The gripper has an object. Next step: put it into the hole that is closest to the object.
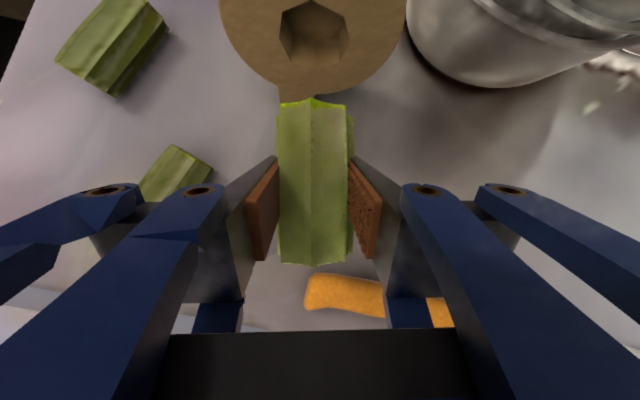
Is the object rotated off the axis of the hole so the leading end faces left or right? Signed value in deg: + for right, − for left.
-1.2
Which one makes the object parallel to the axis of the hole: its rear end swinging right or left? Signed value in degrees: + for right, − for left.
-1.2
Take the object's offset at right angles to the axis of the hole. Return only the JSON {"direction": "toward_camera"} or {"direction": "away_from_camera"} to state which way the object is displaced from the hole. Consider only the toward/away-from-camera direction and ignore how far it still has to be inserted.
{"direction": "toward_camera"}
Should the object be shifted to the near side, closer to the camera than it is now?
No
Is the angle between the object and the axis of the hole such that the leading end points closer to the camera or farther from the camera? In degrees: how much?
closer, 6.2°
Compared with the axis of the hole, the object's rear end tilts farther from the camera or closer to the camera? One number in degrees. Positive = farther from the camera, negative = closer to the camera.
6.2
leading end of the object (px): (313, 115)
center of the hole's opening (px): (313, 41)
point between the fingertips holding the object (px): (313, 177)
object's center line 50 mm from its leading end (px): (313, 215)
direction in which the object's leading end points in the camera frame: [0.00, -1.00, -0.02]
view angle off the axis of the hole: 45.5°
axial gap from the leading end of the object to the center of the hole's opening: 51.9 mm
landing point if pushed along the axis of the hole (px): (314, 21)
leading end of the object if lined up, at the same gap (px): (311, 126)
